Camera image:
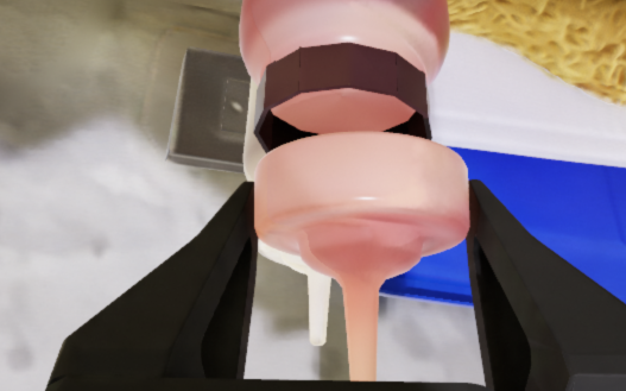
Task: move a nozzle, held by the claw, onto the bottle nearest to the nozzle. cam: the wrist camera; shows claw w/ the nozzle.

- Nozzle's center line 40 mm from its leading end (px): [362, 334]
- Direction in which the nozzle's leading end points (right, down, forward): [0.02, -0.92, 0.38]
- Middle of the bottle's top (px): [342, 136]
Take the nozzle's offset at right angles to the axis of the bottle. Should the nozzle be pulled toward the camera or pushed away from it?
pushed
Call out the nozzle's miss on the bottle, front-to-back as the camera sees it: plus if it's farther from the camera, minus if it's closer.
-11 mm
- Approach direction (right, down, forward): [0.03, -0.86, 0.51]
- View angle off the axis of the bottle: 59 degrees
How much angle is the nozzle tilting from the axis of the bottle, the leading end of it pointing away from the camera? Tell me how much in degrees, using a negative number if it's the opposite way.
-8
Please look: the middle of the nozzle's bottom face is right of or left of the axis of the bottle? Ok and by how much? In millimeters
Right, 4 mm
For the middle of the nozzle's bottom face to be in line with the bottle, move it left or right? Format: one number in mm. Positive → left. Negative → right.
4
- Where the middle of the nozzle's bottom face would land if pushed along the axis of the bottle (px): [358, 115]
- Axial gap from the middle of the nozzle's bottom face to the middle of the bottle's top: 17 mm
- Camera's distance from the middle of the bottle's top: 19.5 cm
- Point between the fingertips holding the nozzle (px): [360, 198]
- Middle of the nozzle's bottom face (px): [359, 173]
